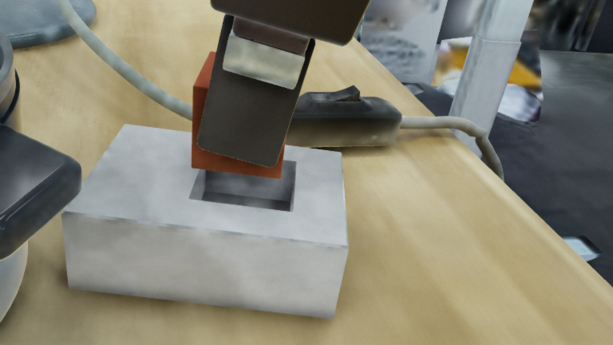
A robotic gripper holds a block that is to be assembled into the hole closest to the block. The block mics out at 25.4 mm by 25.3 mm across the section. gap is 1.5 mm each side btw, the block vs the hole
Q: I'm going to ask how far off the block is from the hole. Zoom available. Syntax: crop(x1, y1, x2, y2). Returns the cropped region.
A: crop(100, 30, 340, 270)
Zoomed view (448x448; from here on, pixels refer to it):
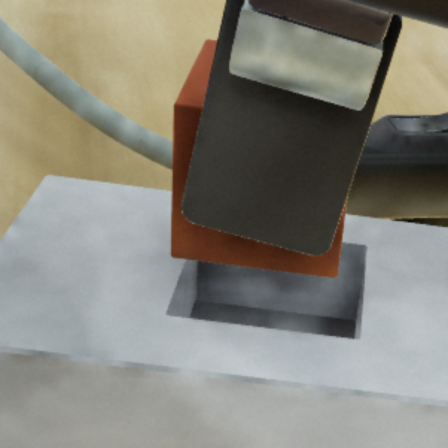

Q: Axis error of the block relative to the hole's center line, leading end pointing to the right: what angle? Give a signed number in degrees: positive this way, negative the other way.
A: +1

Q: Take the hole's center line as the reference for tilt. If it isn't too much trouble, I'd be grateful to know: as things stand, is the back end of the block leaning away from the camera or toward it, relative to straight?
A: Toward

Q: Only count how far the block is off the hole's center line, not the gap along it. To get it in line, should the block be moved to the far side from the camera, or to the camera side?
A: To the camera side, 8 mm.

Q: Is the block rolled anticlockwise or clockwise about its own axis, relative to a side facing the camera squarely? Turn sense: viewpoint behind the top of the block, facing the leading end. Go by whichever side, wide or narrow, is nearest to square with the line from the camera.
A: clockwise
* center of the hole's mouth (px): (274, 277)
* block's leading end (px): (264, 226)
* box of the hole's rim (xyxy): [165, 223, 367, 339]
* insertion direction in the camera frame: [-0.14, 0.86, 0.50]
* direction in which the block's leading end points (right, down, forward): [-0.13, 0.83, 0.54]
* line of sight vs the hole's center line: 59°
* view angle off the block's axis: 59°
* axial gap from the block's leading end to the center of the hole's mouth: 0.004 m
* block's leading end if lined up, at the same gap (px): (276, 253)
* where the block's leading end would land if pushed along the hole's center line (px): (262, 250)
